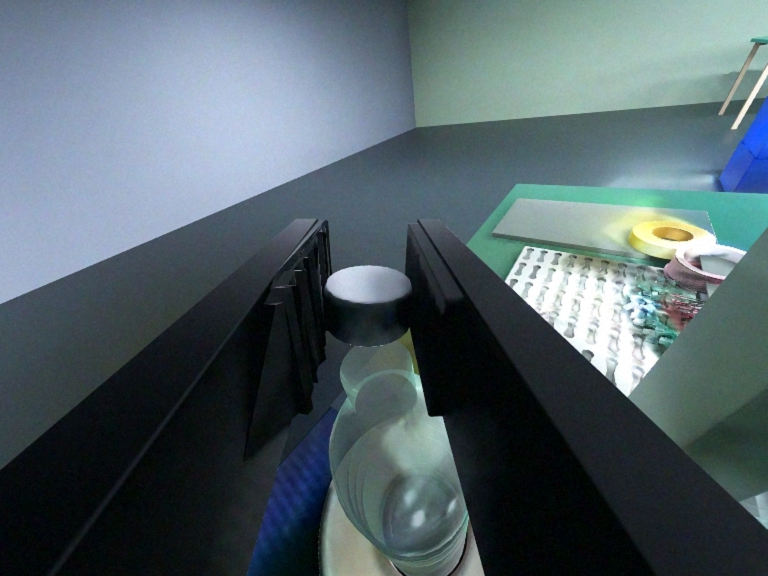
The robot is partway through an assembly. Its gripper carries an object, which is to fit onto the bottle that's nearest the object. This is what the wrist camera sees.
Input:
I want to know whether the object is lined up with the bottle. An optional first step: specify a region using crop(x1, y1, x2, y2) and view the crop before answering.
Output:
crop(270, 220, 490, 440)
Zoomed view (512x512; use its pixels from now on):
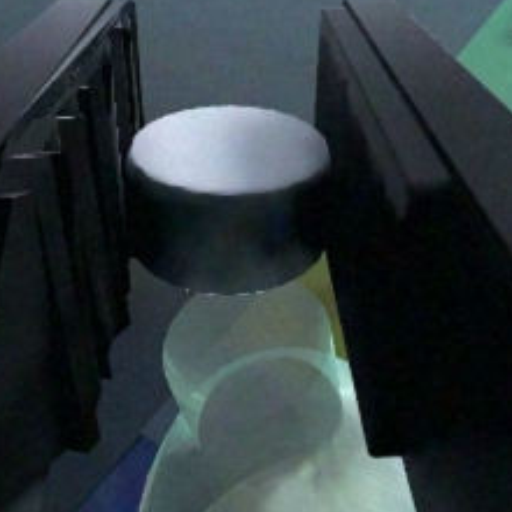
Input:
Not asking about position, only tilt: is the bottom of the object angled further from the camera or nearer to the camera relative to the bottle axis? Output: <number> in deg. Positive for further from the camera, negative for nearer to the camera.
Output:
-9
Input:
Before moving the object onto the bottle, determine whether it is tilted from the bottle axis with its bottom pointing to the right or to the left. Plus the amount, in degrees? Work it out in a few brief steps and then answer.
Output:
Bottom at [229, 238]
10 mm back along its center line: [229, 170]
If it were straight, that would be at [213, 180]
The difference has a component of 18.5 px to the right
At about 8.24 px/mm, that's 18.5 / 8.24 = 2.2 mm
Its top leans asin(2.2 / 10) = 13° that way, so its bottom points to the left
Answer: 13° left
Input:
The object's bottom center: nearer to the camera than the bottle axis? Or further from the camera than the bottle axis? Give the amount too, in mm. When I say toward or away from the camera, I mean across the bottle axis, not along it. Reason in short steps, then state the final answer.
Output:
Bottom at [229, 238], bottle at [246, 338]
Gap along the axis ≈ 9.6 mm
Pushed straight on, it lands at [243, 286]
Its miss has a component of 51.1 px further from the camera
Scale that way ≈ 5.93 px/mm
Offset = 51.1 / 5.93 = 8.6 mm
Answer: 8.6 mm further
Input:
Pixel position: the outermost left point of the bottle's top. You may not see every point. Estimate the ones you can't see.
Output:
[162, 365]
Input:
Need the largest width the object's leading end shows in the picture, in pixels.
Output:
193
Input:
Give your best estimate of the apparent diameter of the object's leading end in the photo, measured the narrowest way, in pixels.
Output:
111
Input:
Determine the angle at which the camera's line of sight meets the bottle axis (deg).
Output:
37
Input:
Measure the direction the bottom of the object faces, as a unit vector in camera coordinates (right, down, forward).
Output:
[-0.02, 0.89, 0.45]
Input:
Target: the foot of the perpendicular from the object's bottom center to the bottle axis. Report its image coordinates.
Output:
[231, 291]
